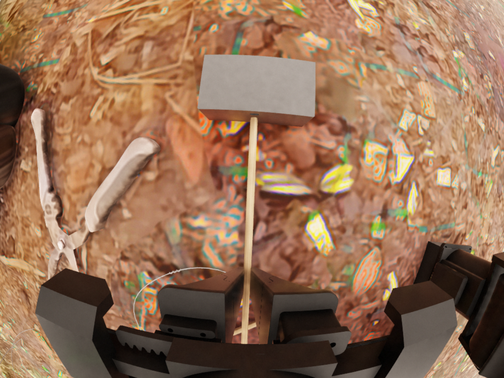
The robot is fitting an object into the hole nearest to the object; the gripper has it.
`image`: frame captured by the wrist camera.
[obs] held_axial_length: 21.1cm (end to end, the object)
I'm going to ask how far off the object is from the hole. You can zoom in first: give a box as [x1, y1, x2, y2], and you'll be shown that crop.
[200, 70, 300, 170]
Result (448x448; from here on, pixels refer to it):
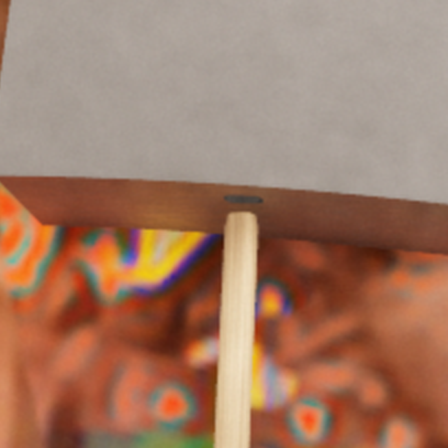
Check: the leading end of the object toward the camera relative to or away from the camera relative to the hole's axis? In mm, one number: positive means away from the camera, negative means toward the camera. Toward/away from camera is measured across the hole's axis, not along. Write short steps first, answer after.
Leading end at [241, 216], hole at [243, 199]
Gap along the axis ≈ 0.8 mm
Pushed straight in, it lands at [242, 211]
Its miss has a component of 11.7 px away from the camera
Scale that way ≈ 1.5 px/mm
Offset = 11.7 / 1.5 = 7.8 mm
Answer: 7.8
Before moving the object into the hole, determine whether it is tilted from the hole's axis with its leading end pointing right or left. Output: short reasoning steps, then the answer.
Leading end at [241, 216]
30 mm back along its center line: [233, 406]
If it were straight, that would be at [227, 407]
The difference has a component of 5.3 px right
At about 6.56 px/mm, that's 5.3 / 6.56 = 0.8 mm
Its tail end leans asin(0.8 / 30) = 2° that way, so its leading end points left
Answer: left
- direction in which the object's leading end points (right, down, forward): [0.04, -1.00, 0.00]
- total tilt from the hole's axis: 6 degrees
